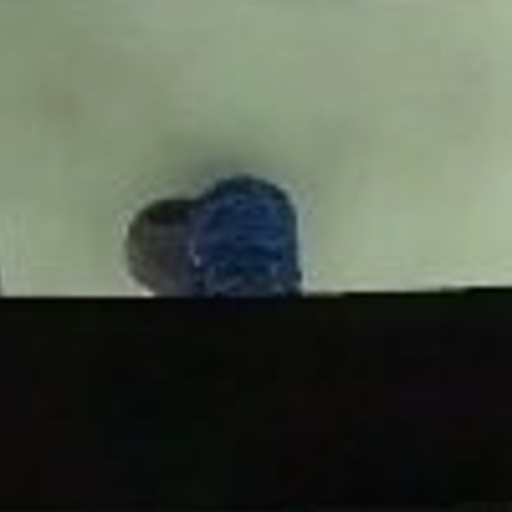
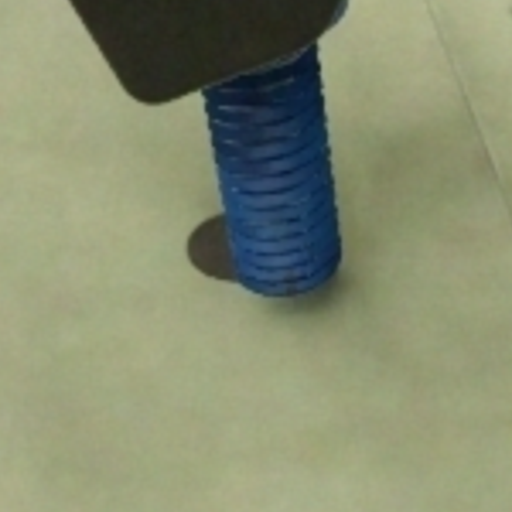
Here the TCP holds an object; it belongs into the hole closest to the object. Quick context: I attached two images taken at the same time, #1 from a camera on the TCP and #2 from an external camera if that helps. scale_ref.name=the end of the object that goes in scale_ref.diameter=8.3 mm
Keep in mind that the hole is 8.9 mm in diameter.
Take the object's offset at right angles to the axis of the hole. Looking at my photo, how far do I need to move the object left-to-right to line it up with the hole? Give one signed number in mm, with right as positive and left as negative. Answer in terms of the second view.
-3 mm

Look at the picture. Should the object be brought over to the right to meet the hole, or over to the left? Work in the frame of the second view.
left

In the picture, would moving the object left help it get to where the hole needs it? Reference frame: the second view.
Yes

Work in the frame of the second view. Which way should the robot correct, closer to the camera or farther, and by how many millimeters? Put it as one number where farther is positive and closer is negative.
+5 mm

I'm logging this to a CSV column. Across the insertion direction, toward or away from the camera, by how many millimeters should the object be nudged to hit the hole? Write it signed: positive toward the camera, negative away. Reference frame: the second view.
-5

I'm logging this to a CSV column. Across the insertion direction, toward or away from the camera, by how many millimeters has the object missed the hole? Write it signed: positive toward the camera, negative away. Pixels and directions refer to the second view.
5

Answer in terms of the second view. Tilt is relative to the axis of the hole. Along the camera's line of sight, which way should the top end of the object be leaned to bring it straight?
Toward the camera

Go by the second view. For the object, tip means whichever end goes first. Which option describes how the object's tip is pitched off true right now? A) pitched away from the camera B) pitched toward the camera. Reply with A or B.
B

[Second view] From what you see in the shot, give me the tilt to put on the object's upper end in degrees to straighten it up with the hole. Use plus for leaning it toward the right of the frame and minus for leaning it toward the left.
5.8°

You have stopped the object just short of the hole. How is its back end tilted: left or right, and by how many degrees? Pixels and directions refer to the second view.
Left, 5.8°
